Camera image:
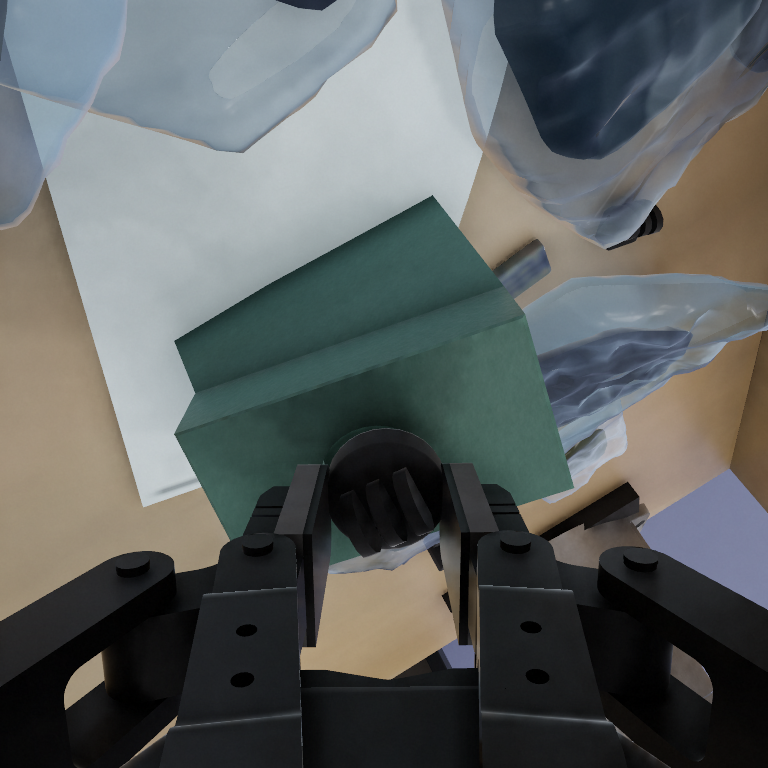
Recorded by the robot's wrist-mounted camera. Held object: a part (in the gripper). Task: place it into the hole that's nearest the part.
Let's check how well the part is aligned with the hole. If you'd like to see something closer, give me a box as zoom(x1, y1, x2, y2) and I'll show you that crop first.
zoom(230, 360, 480, 610)
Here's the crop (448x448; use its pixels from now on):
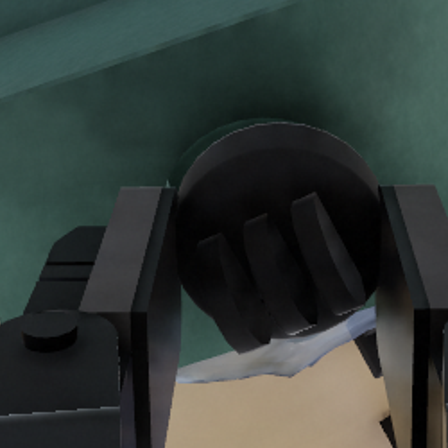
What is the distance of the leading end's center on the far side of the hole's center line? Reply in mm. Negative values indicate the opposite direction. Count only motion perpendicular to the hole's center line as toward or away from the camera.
-5.1
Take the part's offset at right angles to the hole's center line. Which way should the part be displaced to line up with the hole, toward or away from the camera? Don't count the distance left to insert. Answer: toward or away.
away
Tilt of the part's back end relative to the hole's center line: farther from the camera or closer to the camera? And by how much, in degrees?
0°
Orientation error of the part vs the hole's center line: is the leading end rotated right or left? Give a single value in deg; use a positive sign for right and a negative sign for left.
2
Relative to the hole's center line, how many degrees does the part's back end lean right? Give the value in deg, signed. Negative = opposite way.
-2
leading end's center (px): (279, 214)
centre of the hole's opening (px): (263, 208)
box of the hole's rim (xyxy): [163, 118, 363, 293]
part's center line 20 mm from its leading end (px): (281, 303)
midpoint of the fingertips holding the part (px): (278, 281)
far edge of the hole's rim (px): (270, 293)
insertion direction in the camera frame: [-0.04, -0.39, 0.92]
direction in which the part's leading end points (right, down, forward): [-0.01, -0.38, 0.92]
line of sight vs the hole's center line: 30°
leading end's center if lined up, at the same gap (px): (266, 249)
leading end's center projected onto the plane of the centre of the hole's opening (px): (276, 174)
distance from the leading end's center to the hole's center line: 5.5 mm
